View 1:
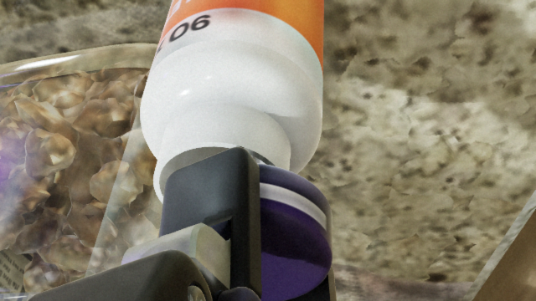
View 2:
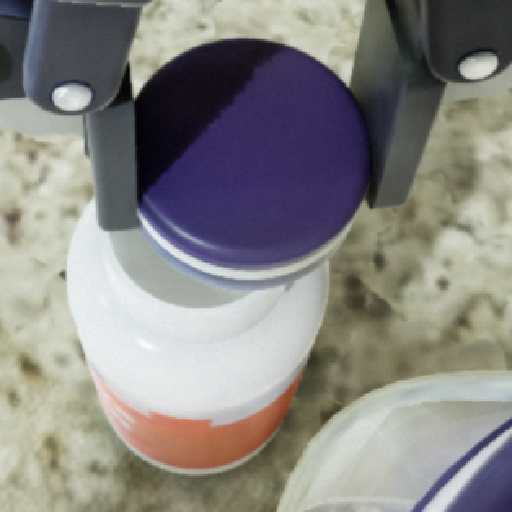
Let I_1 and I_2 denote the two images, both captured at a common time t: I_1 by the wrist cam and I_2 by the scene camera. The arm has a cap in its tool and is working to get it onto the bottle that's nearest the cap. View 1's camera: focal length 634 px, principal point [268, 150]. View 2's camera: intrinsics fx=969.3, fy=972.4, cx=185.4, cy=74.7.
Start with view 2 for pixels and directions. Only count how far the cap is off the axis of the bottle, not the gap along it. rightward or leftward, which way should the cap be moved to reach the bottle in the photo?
leftward

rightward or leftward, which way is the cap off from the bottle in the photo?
rightward

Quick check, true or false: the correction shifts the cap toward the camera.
True
